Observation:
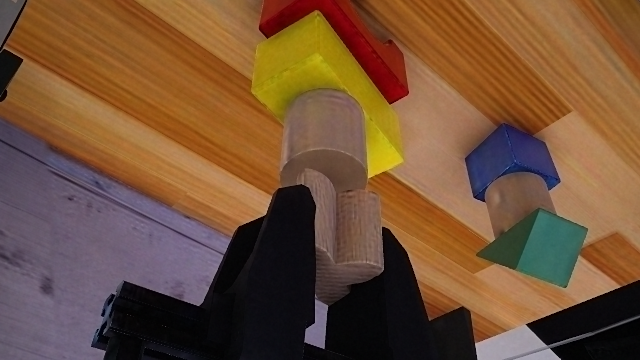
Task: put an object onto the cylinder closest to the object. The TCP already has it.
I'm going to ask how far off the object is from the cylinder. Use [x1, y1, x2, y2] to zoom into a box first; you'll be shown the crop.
[190, 50, 470, 330]
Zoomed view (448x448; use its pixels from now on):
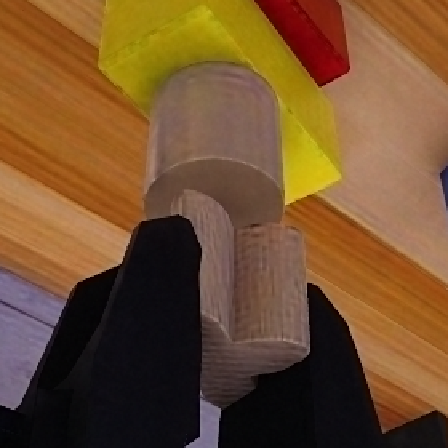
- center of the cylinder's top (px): (213, 209)
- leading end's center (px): (215, 249)
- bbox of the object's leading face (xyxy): [126, 185, 311, 304]
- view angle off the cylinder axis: 47.5°
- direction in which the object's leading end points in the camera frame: [0.03, -0.74, 0.67]
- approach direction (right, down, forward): [0.02, -0.74, 0.68]
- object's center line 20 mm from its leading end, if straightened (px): (214, 341)
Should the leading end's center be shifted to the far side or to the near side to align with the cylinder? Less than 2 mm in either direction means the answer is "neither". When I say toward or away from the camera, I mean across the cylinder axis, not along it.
far side
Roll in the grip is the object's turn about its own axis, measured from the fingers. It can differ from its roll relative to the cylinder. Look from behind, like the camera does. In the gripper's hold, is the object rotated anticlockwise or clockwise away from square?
It's rotated anticlockwise by 11.2 degrees.
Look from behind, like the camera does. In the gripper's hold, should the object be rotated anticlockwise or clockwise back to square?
It should be rotated clockwise by 11.2 degrees.
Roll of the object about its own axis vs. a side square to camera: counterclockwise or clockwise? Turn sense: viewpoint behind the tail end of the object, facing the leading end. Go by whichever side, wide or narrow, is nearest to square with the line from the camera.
clockwise
